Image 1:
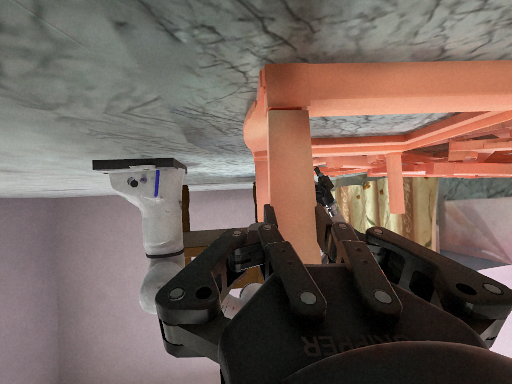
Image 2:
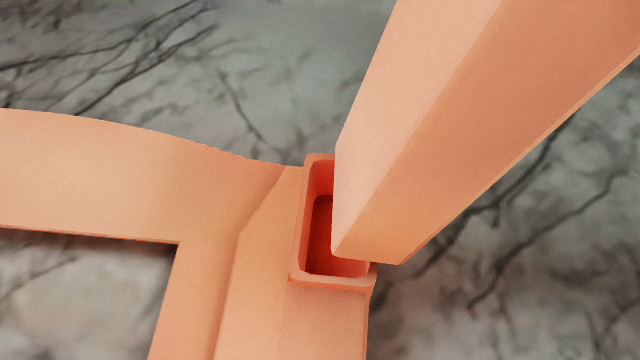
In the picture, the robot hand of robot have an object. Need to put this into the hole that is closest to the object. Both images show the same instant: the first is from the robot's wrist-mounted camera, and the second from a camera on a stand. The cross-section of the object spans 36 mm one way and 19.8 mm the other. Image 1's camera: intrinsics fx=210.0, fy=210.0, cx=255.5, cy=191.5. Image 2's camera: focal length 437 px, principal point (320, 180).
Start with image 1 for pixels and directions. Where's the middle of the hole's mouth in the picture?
(286, 112)
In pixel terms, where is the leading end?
(286, 117)
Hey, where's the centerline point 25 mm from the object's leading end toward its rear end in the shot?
(288, 141)
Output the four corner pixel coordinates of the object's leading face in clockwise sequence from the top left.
(267, 110), (309, 110), (304, 123), (266, 123)
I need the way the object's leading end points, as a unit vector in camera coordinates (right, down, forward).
[-0.01, -0.97, 0.26]
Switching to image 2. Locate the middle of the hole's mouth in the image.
(338, 214)
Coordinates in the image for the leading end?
(368, 198)
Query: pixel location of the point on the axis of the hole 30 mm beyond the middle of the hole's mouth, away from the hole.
(338, 162)
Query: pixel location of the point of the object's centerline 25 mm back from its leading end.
(401, 149)
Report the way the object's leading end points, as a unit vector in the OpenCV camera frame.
[-0.20, 0.49, 0.85]
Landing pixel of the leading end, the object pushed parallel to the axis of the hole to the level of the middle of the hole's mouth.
(366, 210)
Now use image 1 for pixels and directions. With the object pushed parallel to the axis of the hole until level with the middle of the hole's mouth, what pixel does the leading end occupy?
(286, 108)
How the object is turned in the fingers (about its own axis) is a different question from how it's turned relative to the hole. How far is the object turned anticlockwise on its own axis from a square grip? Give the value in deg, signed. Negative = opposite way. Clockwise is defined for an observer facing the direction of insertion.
+1
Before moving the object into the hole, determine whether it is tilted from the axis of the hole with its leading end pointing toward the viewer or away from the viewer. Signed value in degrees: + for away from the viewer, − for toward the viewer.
+14
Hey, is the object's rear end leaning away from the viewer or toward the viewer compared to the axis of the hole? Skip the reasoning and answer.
toward
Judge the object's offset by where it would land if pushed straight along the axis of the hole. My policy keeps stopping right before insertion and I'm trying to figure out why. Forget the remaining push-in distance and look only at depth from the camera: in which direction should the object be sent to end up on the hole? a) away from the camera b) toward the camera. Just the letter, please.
a
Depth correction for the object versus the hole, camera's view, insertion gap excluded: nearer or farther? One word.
farther
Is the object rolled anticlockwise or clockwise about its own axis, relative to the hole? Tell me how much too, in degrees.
3 deg anticlockwise
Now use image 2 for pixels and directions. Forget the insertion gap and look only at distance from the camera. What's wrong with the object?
Too far from the camera.
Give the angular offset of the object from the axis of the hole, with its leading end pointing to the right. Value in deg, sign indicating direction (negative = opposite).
-13
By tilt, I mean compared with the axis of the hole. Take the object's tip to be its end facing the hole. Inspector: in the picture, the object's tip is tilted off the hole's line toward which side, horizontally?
Left
